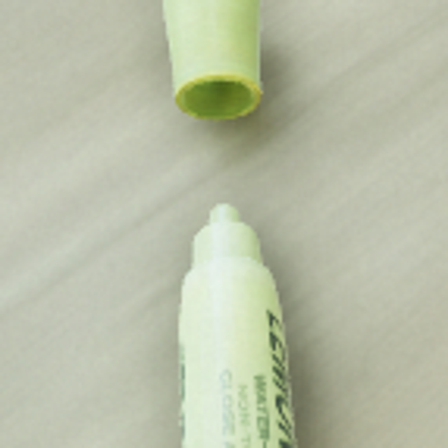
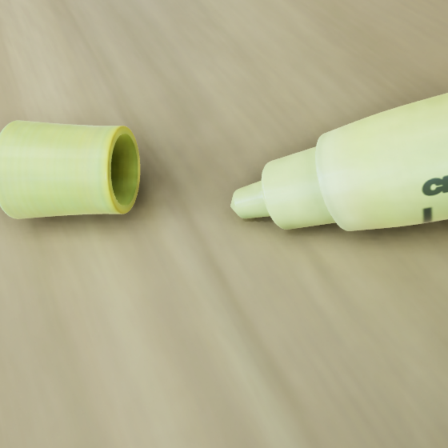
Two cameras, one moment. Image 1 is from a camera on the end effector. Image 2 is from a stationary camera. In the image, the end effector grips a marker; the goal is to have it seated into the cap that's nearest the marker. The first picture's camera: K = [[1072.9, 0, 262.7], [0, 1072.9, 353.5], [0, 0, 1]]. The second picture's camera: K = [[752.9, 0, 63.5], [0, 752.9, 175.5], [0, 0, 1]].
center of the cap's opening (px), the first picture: (218, 99)
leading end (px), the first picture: (223, 206)
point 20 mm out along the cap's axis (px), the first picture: (224, 198)
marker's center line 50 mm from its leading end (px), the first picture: (238, 435)
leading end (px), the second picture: (230, 206)
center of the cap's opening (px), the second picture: (124, 169)
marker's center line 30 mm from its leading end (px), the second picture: (407, 165)
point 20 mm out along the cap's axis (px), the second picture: (237, 169)
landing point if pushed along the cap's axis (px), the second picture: (136, 204)
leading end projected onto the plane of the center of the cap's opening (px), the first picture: (218, 123)
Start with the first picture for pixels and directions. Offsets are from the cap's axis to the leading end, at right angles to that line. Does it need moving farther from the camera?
No.
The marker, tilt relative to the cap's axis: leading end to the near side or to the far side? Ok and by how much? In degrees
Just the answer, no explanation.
far side, 19°
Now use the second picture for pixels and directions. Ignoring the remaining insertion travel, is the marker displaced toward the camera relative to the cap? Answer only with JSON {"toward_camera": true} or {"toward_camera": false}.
{"toward_camera": false}
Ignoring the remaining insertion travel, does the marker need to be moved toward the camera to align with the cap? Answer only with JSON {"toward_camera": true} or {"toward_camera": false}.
{"toward_camera": true}
